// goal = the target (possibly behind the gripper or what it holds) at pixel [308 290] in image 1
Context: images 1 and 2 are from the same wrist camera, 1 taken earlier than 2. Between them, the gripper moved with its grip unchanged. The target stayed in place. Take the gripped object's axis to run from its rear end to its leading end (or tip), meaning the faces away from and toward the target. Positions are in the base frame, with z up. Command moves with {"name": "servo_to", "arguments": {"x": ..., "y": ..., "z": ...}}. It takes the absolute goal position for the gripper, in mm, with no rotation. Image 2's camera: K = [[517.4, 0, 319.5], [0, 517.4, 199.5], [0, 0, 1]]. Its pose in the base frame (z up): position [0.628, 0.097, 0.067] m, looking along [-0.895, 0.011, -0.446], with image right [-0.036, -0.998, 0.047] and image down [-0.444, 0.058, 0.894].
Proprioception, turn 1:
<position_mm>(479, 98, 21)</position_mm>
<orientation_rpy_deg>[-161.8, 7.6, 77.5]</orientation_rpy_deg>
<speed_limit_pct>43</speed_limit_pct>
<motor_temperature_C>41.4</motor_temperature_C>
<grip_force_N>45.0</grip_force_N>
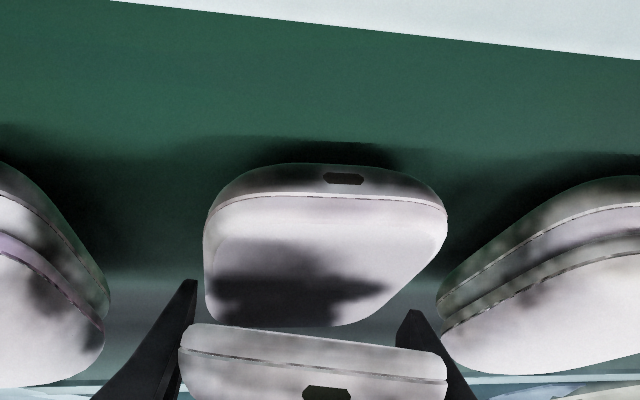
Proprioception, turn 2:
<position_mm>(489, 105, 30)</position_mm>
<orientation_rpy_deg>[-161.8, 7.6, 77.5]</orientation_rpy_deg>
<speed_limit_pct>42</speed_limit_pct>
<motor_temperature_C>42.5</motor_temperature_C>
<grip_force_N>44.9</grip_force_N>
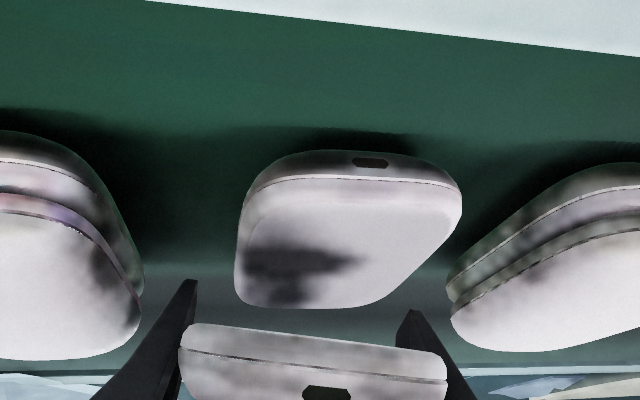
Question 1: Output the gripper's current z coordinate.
30 mm
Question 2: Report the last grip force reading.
44.9 N
